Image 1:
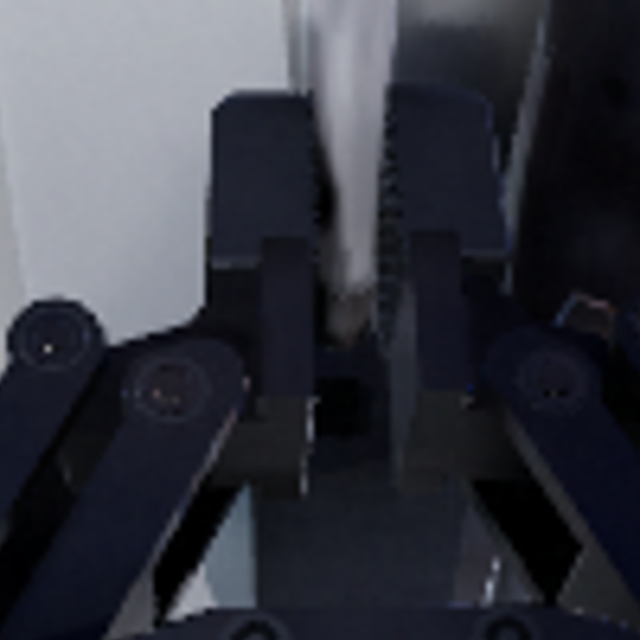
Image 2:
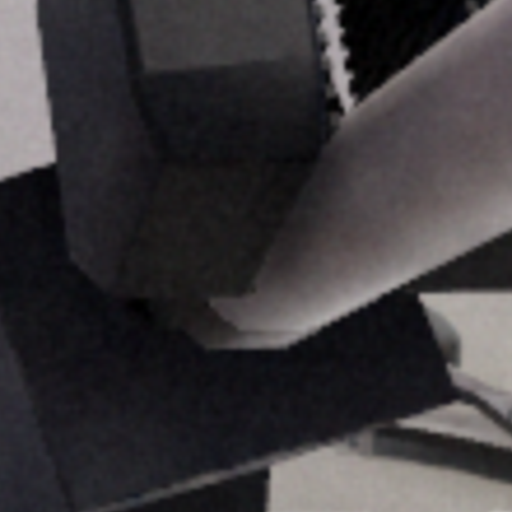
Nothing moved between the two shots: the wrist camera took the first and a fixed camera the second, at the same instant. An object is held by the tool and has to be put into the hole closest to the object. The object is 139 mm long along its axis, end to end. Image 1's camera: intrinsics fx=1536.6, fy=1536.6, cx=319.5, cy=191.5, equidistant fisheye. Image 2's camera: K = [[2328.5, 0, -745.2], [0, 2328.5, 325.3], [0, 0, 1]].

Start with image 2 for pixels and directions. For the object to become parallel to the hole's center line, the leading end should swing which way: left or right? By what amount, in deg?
0°
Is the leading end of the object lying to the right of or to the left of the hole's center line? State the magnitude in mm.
0.2 mm right
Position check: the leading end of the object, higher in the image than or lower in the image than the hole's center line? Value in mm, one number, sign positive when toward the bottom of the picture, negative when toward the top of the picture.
3.0
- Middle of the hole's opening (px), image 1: (338, 406)
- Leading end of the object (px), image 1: (336, 330)
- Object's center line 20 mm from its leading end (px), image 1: (342, 167)
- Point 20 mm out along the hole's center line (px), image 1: (344, 254)
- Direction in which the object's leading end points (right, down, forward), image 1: [-0.02, 0.79, 0.61]
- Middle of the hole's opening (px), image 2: (189, 263)
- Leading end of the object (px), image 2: (233, 291)
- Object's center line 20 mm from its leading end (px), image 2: (347, 219)
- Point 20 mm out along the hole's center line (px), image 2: (291, 190)
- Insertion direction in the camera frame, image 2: [0.13, 0.16, 0.98]
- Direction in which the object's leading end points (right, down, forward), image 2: [0.14, 0.15, 0.98]
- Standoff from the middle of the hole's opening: 7.6 mm
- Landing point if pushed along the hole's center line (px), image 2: (197, 313)
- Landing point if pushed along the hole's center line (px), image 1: (334, 384)
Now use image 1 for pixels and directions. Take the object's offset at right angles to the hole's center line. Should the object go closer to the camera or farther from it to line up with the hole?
Closer
